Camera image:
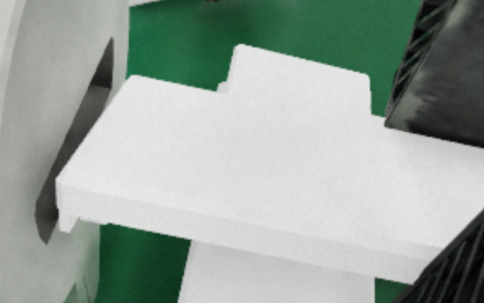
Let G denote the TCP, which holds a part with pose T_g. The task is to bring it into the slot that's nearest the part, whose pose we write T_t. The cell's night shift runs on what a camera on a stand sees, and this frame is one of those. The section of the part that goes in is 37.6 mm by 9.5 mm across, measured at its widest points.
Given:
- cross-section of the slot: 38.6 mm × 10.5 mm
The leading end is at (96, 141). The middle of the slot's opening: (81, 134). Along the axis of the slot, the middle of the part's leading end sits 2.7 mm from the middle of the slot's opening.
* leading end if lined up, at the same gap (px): (98, 138)
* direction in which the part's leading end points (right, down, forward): [-0.98, -0.20, -0.02]
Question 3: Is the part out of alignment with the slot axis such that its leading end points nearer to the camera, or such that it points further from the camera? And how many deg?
1° further
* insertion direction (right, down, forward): [-0.97, -0.22, -0.05]
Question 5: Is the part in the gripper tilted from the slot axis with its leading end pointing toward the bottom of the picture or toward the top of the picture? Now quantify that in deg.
1° down
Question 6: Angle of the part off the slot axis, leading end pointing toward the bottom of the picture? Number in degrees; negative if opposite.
1
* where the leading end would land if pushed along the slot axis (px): (79, 137)
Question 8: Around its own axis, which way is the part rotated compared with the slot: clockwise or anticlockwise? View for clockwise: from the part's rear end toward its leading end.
clockwise
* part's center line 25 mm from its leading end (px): (256, 175)
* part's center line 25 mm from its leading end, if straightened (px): (255, 179)
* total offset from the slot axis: 0.9 mm
